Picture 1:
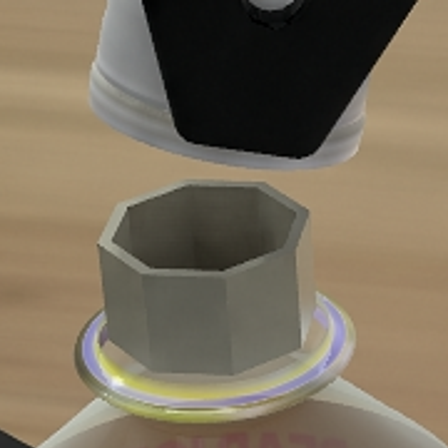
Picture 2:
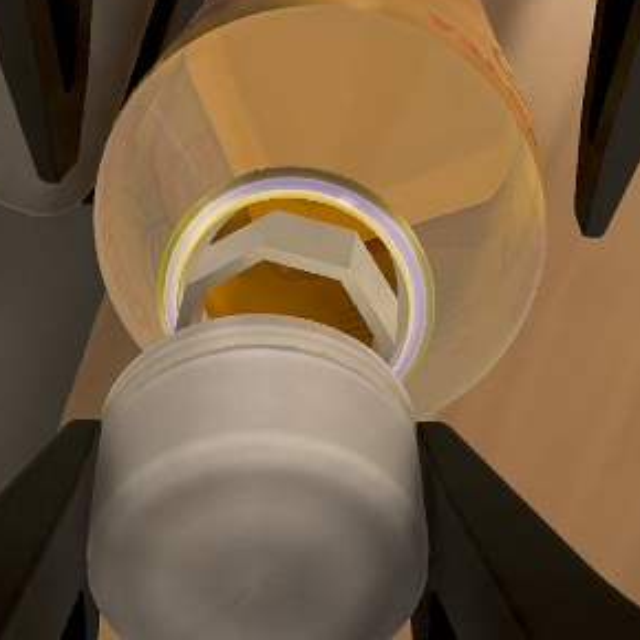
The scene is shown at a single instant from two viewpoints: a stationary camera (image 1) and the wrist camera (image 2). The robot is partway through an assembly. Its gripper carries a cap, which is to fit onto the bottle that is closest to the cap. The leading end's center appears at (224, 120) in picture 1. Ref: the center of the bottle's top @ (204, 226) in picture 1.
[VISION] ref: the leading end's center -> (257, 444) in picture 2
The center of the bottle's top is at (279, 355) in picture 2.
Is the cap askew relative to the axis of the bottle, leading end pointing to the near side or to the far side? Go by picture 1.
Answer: near side

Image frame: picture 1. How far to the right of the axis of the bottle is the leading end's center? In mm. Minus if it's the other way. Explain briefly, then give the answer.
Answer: Leading end at (224, 120), bottle at (204, 226)
Gap along the axis ≈ 13.1 mm
Pushed straight on, it lands at (233, 226)
Its miss has a component of 28.3 px right
Scale that way ≈ 8.99 px/mm
Offset = 28.3 / 8.99 = 3.1 mm
Final answer: 3.1

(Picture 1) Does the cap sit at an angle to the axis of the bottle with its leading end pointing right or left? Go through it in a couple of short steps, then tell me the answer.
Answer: Leading end at (224, 120)
10 mm back along its center line: (239, 32)
If it were straight, that would be at (217, 36)
The difference has a component of 22.7 px right
At about 9.34 px/mm, that's 22.7 / 9.34 = 2.4 mm
Its rear end leans asin(2.4 / 10) = 14° that way, so its leading end points left
Final answer: left
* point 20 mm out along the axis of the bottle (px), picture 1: (190, 62)
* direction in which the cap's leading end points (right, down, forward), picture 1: [-0.19, 0.89, 0.41]
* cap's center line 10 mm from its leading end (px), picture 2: (258, 524)
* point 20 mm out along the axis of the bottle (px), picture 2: (252, 449)
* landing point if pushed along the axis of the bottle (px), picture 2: (274, 383)

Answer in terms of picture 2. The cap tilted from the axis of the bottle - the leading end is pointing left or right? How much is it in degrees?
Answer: 11° left

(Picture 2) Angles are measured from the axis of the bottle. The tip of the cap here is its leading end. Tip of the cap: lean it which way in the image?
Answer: Right

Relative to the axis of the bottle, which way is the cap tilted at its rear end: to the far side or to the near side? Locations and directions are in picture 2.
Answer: far side

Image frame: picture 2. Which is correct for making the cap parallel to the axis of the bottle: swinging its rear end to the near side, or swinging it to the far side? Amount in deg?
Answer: 12° to the near side
